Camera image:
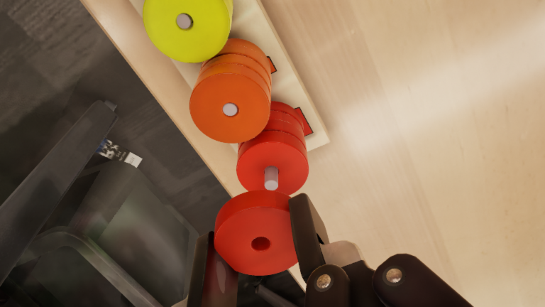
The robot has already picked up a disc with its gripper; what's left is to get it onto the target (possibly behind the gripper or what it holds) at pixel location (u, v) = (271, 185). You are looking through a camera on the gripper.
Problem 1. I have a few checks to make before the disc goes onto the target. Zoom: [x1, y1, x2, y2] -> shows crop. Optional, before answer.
[150, 117, 340, 307]
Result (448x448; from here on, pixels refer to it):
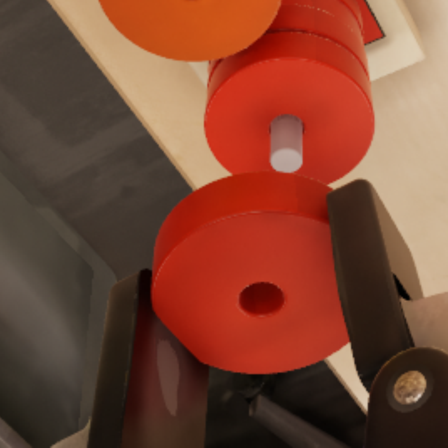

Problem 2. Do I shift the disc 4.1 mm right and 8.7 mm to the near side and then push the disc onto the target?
No. That move goes the wrong way. Swing the disc's tail end 4° left and 3° to the far side, pivoting on its leading end. Shift the disc 4.1 mm right and 8.7 mm to the far side. Then push it straight on.

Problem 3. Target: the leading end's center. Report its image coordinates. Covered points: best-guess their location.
(262, 254)

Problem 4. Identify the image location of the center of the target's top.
(286, 161)

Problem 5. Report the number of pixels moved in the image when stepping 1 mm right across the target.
4.8

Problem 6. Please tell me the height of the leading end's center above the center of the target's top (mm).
35.0

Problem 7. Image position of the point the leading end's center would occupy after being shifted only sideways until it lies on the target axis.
(285, 289)

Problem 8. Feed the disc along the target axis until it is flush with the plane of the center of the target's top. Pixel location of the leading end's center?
(266, 128)

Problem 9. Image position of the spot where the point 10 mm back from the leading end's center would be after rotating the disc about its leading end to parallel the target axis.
(261, 299)
